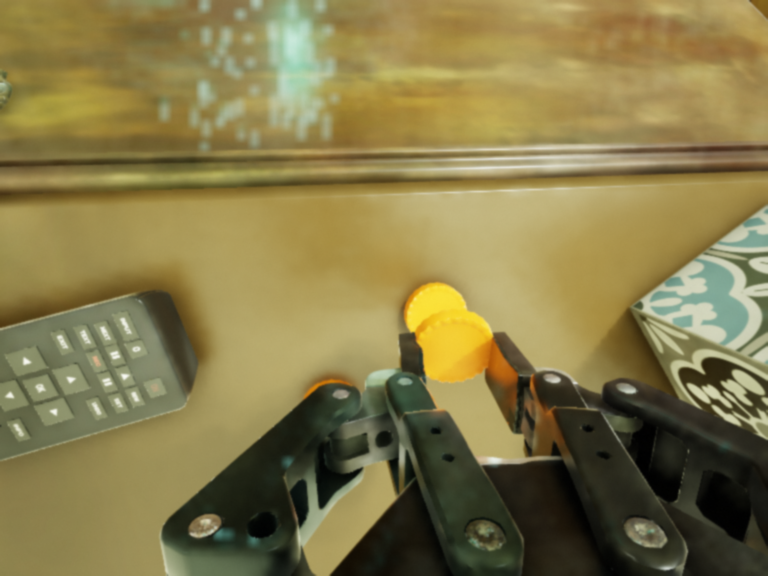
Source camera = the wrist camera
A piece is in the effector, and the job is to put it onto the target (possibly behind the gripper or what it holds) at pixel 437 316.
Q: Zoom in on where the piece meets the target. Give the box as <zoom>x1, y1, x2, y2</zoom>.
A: <zoom>350, 190, 560, 400</zoom>
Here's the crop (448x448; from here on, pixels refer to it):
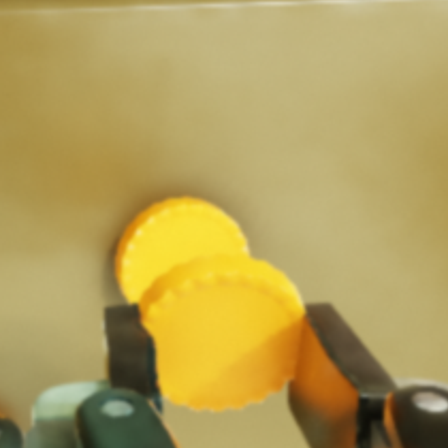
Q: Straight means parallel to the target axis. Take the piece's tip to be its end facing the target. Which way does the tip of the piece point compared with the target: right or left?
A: Right
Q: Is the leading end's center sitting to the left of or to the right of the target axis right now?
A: left
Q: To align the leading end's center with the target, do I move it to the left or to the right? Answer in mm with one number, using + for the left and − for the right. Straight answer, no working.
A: -8.3
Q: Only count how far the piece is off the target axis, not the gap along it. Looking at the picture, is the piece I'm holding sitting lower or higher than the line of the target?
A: higher
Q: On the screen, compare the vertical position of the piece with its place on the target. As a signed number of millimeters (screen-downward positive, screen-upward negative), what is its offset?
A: -6.2 mm
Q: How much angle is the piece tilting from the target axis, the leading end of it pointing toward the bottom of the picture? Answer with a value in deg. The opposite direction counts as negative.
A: -15
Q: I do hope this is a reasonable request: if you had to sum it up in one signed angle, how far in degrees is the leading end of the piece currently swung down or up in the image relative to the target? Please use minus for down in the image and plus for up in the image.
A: +15°
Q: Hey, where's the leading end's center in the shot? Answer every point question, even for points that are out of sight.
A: (216,323)
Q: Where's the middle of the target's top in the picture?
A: (186,268)
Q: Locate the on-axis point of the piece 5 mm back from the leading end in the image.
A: (220,340)
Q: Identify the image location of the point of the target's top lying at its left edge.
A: (120,272)
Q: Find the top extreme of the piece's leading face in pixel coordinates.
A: (224,252)
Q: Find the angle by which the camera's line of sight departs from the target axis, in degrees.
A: 26
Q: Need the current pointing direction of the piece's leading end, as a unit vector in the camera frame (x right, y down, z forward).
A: [-0.01, -0.51, 0.86]
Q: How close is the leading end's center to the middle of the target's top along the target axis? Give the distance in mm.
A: 46.7 mm
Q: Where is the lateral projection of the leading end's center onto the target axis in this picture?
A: (257,350)
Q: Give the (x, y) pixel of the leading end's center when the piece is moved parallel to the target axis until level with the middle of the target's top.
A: (153,246)
